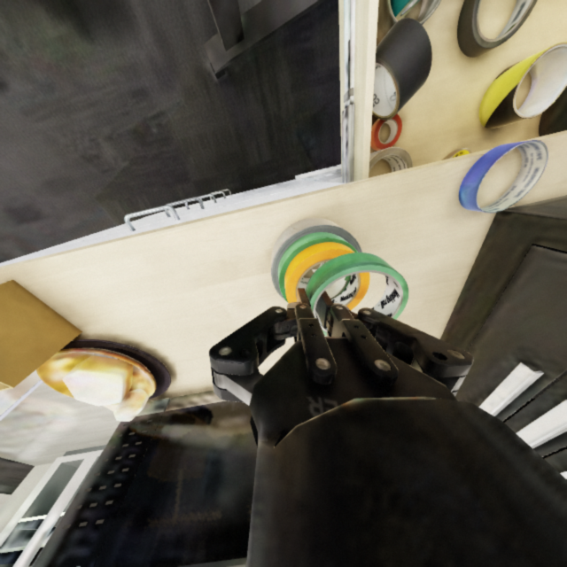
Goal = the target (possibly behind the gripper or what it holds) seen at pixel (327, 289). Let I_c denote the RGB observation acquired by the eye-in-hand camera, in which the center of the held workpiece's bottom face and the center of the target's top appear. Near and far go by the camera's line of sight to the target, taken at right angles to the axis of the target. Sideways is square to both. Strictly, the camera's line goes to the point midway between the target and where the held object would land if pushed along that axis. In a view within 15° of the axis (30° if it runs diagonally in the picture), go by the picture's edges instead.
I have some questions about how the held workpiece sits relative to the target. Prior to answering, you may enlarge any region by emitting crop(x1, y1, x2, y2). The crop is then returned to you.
crop(240, 200, 440, 400)
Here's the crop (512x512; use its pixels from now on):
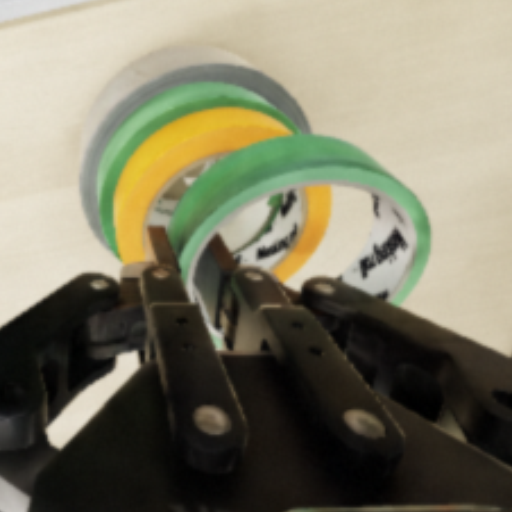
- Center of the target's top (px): [224, 229]
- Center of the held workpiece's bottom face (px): [276, 237]
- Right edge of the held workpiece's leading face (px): [389, 183]
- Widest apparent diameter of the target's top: 224 px
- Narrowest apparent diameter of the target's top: 175 px
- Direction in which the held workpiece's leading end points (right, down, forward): [-0.01, -0.55, 0.84]
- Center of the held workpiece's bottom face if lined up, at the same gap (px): [244, 266]
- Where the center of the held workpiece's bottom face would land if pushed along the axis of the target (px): [251, 201]

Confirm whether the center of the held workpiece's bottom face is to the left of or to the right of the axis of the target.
Right

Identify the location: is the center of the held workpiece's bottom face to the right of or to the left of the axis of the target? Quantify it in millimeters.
17.4 mm right

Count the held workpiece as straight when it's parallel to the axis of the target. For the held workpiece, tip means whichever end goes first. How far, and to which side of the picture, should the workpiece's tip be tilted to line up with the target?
4° to the left

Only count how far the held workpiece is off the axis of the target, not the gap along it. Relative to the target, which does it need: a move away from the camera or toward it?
away

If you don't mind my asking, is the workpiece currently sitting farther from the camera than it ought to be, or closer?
closer
